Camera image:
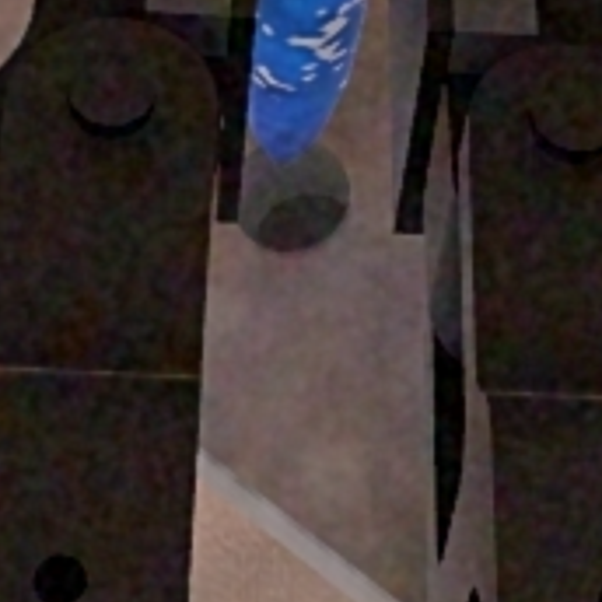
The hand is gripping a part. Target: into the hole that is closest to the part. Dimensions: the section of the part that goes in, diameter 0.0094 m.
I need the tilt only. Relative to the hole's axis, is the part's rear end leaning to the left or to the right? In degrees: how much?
Right, 10 degrees
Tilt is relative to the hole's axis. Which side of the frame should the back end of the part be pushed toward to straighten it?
Left
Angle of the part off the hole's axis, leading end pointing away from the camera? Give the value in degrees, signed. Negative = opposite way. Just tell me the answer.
-1
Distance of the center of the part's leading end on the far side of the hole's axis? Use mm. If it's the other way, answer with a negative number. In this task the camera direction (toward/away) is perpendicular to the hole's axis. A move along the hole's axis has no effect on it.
0.8
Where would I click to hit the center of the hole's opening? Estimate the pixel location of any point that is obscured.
x=290, y=193
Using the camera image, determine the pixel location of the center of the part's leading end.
x=281, y=160
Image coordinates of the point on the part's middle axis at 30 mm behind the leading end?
x=299, y=23
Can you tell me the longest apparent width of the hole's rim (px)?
120 px
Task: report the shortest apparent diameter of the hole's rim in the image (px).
114 px
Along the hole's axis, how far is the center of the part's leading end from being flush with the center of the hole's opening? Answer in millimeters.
7.7 mm
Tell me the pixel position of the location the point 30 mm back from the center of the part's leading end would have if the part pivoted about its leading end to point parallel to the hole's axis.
x=244, y=48
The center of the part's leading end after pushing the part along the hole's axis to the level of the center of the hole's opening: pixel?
x=289, y=185
